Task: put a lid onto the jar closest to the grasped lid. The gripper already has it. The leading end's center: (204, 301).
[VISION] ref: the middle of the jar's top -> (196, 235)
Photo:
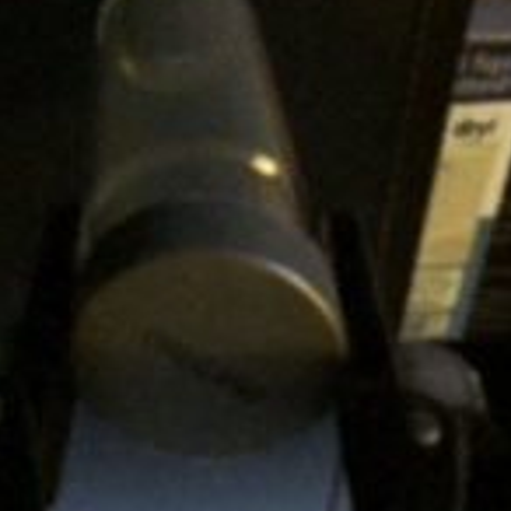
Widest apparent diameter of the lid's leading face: 258 px
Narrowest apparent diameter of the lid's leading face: 199 px
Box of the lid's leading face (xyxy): [76, 195, 334, 394]
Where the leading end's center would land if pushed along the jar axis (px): (197, 236)
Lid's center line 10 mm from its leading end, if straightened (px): (210, 353)
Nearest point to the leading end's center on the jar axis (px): (203, 300)
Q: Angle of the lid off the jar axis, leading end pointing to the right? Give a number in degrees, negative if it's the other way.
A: 5
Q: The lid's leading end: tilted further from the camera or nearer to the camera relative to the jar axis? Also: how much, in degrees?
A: Further, 9°
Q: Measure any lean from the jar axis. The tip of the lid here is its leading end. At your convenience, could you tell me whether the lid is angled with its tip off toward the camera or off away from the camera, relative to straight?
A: Away
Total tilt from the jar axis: 10°
